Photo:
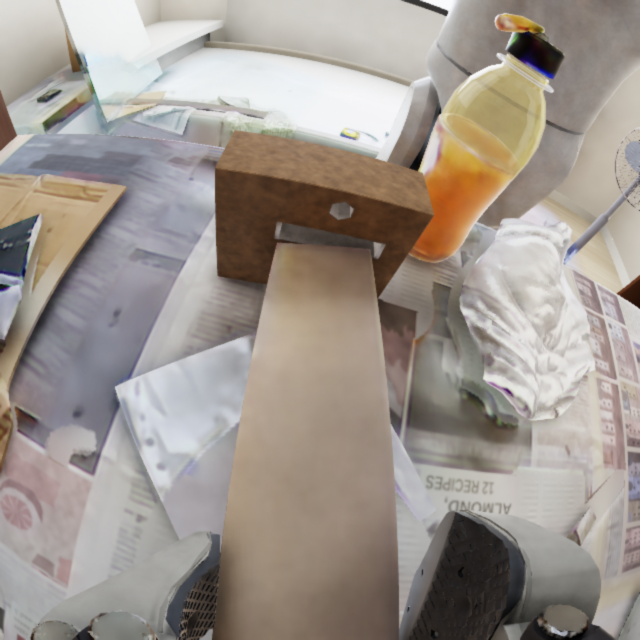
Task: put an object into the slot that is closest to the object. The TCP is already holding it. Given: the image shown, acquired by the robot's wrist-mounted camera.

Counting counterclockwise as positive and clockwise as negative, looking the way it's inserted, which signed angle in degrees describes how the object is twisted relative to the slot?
8.7°
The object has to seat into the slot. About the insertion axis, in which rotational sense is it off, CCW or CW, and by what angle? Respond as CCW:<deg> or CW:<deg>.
CCW:8.7
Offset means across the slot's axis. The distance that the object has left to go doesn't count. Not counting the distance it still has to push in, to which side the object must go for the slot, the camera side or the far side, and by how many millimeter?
To the camera side, 3 mm.
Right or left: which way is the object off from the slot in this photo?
It's off to the left.
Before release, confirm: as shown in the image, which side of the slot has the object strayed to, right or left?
Left
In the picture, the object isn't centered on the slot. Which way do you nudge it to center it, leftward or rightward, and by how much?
Rightward, 3 mm
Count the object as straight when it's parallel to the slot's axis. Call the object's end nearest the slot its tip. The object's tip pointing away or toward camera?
away
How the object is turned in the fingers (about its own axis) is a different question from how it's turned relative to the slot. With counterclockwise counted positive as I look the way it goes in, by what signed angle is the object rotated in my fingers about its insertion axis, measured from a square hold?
2.5°
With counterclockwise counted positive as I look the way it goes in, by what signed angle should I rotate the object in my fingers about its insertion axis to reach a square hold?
-2.5°
